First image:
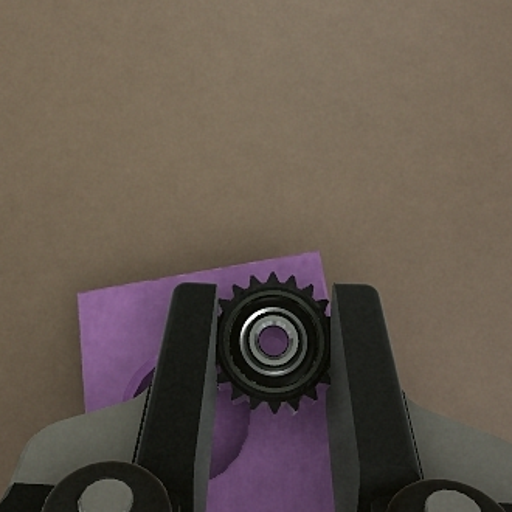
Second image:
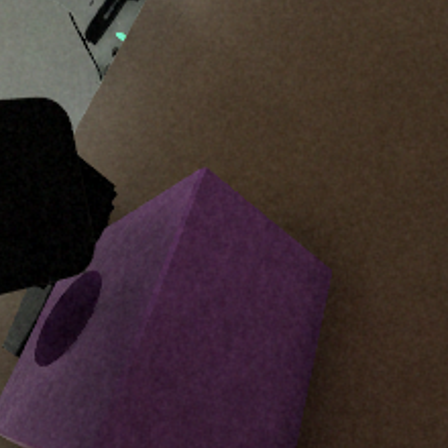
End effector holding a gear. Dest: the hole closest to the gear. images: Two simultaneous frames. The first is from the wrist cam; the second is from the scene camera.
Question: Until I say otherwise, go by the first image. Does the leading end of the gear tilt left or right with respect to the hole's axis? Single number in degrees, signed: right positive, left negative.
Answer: -5
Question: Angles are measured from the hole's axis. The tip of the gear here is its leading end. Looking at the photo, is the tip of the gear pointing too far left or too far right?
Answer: It's pointing too far left.
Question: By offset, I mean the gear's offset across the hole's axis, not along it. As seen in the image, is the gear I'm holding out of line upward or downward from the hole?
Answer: upward
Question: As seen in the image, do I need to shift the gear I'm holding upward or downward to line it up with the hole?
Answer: downward
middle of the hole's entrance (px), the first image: (184, 414)
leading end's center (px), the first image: (272, 351)
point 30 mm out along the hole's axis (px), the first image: (147, 395)
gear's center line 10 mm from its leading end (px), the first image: (273, 341)
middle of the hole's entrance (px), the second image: (66, 317)
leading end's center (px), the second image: (76, 238)
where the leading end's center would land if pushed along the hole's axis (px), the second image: (125, 272)
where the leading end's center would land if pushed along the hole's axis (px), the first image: (275, 360)
